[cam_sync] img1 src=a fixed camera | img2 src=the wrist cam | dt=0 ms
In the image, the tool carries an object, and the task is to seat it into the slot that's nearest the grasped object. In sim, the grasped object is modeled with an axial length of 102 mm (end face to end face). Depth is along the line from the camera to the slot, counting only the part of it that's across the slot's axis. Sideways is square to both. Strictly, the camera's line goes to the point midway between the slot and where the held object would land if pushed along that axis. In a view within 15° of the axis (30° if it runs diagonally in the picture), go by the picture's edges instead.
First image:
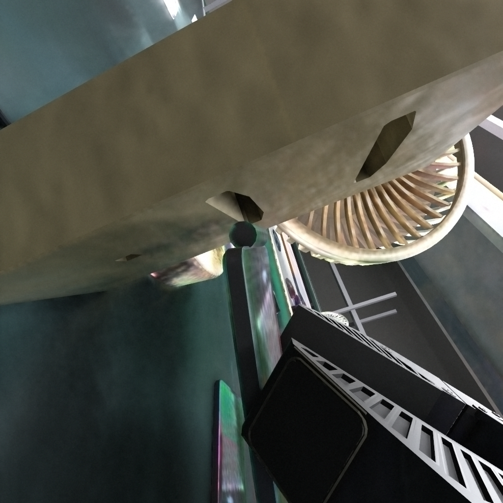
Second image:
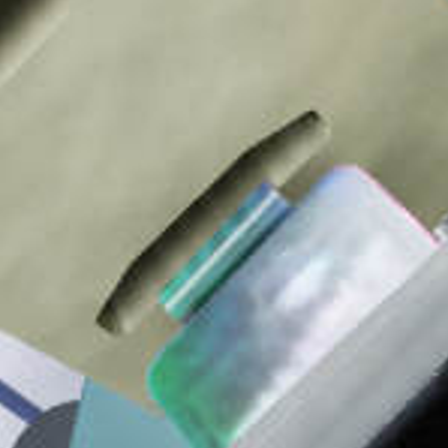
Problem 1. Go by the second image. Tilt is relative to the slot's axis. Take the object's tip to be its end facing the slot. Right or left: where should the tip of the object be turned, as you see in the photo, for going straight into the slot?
right

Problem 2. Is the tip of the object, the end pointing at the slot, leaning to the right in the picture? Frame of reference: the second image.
No

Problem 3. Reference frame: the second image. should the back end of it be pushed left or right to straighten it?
left

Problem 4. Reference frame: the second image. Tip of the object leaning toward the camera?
Yes

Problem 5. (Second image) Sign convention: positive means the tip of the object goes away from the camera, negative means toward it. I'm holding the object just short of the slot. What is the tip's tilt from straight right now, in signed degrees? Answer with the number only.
-10.7
